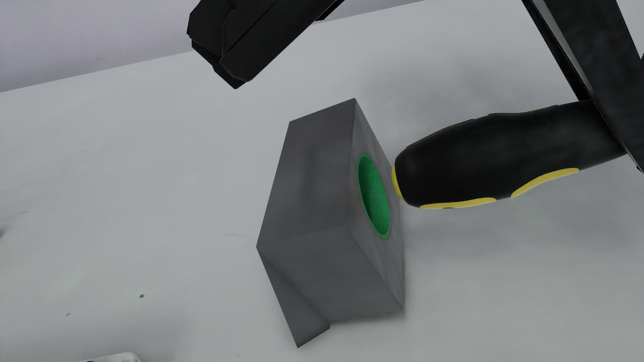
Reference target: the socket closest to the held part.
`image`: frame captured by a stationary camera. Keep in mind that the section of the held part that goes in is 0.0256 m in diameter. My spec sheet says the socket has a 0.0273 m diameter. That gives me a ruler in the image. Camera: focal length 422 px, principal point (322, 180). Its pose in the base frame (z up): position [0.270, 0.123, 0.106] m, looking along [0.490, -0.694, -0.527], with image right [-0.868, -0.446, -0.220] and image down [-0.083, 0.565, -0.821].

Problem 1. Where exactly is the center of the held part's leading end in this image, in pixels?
(393, 183)
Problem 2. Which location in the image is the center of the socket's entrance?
(374, 195)
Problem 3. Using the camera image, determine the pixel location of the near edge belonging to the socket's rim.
(362, 198)
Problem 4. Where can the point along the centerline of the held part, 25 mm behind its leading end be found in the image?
(471, 163)
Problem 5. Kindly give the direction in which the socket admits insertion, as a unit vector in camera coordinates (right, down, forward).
[-0.88, 0.26, 0.39]
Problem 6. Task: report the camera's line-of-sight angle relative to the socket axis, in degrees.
73
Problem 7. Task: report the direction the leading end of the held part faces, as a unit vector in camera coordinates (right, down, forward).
[-0.89, 0.25, 0.39]
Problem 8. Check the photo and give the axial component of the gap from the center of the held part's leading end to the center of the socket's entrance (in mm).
7.9
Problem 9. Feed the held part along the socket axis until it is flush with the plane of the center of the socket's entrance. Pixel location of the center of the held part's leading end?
(371, 189)
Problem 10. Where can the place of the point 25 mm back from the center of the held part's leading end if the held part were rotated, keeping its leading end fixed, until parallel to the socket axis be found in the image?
(470, 162)
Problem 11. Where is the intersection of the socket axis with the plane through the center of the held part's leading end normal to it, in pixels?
(396, 189)
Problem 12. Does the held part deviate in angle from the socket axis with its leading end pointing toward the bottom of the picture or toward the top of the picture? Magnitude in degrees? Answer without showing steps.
1° up
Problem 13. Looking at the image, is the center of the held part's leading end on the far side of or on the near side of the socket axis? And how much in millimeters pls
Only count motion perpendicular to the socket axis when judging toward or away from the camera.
1.5 mm to the near side
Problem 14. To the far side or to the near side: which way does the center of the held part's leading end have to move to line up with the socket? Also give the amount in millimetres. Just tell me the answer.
1.5 mm to the far side
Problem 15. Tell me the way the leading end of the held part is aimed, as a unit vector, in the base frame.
[0.94, 0.27, -0.21]
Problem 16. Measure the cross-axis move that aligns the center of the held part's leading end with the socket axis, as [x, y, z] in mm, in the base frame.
[-0.6, -0.2, -2.6]
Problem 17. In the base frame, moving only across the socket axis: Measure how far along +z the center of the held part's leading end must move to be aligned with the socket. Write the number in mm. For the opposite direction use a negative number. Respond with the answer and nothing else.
-2.6
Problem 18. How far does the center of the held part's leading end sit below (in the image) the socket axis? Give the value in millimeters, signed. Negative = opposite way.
-2.2
